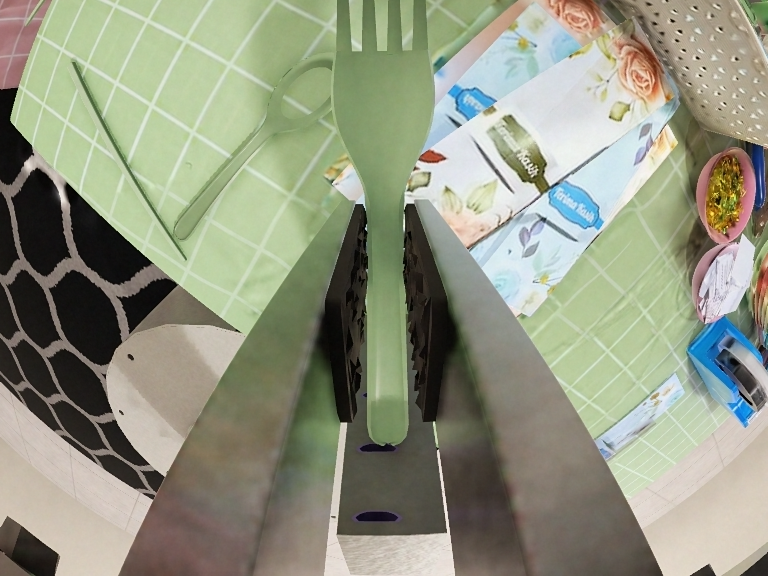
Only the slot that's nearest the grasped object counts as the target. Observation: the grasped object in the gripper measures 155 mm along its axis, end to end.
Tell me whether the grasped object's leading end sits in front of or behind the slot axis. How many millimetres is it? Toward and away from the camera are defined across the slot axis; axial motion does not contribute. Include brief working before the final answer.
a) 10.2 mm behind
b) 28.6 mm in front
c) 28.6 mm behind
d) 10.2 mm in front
Leading end at (388, 443), slot at (377, 447)
Gap along the axis ≈ 16.2 mm
Pushed straight in, it lands at (388, 465)
Its miss has a component of 18.4 px toward the viewer
Scale that way ≈ 1.81 px/mm
Offset = 18.4 / 1.81 = 10.2 mm
So: d

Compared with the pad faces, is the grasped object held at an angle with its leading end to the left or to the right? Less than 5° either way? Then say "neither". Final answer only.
neither

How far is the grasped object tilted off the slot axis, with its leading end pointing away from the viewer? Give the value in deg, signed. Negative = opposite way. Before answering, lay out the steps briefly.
If it were straight, the grasped object would be seen about 37° from end-on
It's seen about 36° from end-on
Its rear end leans 37 - 36 = 1° toward the viewer, so its leading end points away from the viewer
So: 1
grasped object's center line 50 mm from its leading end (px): (387, 344)
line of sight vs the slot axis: 37°
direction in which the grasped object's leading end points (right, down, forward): [0.01, 0.88, 0.47]
